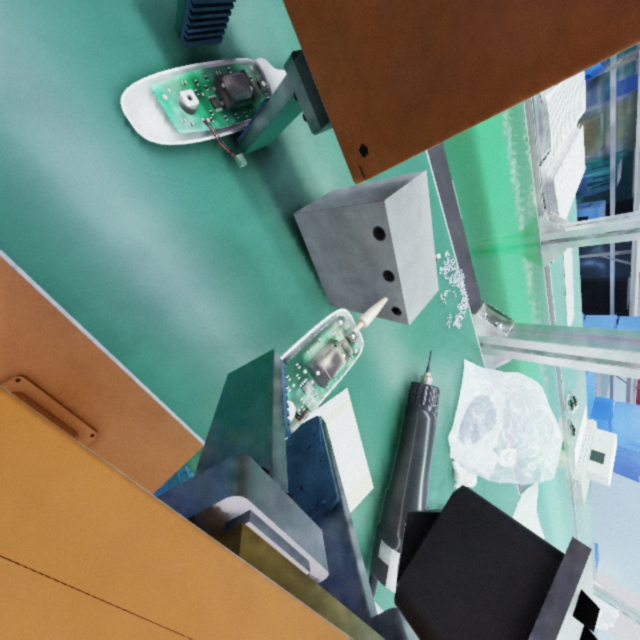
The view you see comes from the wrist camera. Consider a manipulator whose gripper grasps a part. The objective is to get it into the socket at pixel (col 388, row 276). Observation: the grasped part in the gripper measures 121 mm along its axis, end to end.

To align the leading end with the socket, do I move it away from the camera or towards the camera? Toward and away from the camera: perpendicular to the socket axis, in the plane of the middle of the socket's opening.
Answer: towards
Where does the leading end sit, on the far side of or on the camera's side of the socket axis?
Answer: far side
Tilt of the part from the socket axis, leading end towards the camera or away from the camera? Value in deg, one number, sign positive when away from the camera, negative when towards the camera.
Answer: 1
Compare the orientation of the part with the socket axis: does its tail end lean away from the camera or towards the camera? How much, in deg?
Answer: 1° towards
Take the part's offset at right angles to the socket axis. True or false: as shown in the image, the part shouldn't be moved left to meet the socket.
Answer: False
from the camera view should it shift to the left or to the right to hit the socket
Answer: to the left
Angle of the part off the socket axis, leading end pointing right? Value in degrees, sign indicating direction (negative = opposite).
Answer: 0
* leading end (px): (385, 298)
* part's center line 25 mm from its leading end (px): (361, 323)
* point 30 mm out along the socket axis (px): (358, 305)
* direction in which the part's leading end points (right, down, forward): [0.66, -0.61, 0.44]
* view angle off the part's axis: 50°
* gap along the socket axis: 7.3 mm
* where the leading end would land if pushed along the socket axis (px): (392, 292)
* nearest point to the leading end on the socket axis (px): (381, 282)
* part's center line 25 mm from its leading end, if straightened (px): (361, 323)
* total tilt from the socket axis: 1°
